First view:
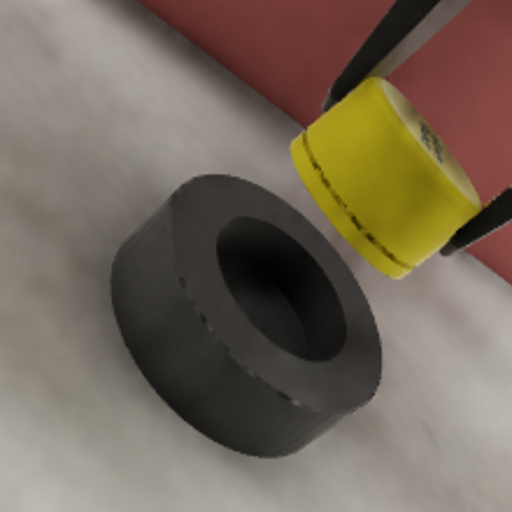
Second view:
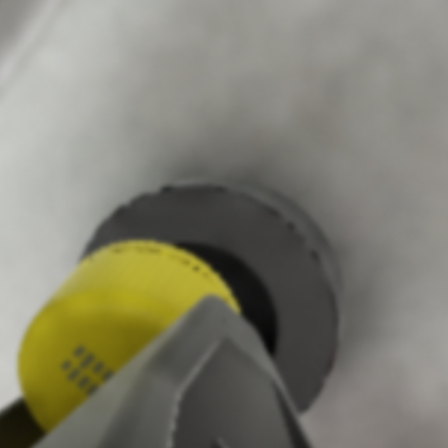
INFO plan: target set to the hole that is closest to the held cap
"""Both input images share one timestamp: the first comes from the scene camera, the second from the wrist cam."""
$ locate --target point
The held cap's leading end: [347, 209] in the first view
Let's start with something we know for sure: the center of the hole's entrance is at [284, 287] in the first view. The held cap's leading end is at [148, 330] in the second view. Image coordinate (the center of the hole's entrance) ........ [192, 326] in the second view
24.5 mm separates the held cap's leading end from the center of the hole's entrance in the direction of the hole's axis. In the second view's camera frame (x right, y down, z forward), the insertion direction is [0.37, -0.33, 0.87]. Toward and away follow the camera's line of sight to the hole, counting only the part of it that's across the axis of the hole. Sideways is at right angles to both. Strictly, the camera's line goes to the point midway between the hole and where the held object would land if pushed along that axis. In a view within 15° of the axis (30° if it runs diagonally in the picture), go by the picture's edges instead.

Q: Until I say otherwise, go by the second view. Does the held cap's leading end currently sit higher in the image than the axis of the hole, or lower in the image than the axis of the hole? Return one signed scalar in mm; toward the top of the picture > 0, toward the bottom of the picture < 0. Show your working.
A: Leading end at [148, 330], hole at [192, 326]
Gap along the axis ≈ 24.5 mm
Pushed straight in, it lands at [191, 293]
Its miss has a component of 33.1 px toward the top of the picture
Scale that way ≈ 4.67 px/mm
Offset = 33.1 / 4.67 = 7.1 mm
So: +7.1
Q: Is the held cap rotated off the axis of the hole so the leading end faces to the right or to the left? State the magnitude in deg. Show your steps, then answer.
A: Leading end at [148, 330]
10 mm back along its center line: [132, 360]
If it were straight, that would be at [125, 349]
The difference has a component of 6.5 px to the right
At about 6.08 px/mm, that's 6.5 / 6.08 = 1.1 mm
Its tail end leans asin(1.1 / 10) = 6° that way, so its leading end points to the left
So: 6° left
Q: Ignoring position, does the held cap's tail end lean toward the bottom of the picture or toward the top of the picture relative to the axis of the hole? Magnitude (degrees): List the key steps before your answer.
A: Leading end at [148, 330]
10 mm back along its center line: [132, 360]
If it were straight, that would be at [125, 349]
The difference has a component of 10.3 px toward the bottom of the picture
At about 6.05 px/mm, that's 10.3 / 6.05 = 1.7 mm
Its tail end leans asin(1.7 / 10) = 10° that way, so its leading end points toward the top of the picture
So: 10° down
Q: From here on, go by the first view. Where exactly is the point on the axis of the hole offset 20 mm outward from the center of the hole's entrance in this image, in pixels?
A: [354, 230]
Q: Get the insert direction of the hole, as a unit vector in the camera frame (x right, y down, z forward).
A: [-0.69, 0.53, 0.50]
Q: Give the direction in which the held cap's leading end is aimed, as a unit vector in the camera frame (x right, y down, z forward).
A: [-0.75, 0.58, 0.31]
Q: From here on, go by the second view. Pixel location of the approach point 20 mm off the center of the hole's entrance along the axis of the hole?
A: [160, 360]
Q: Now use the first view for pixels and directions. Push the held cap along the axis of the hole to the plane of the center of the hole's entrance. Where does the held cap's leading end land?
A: [260, 283]
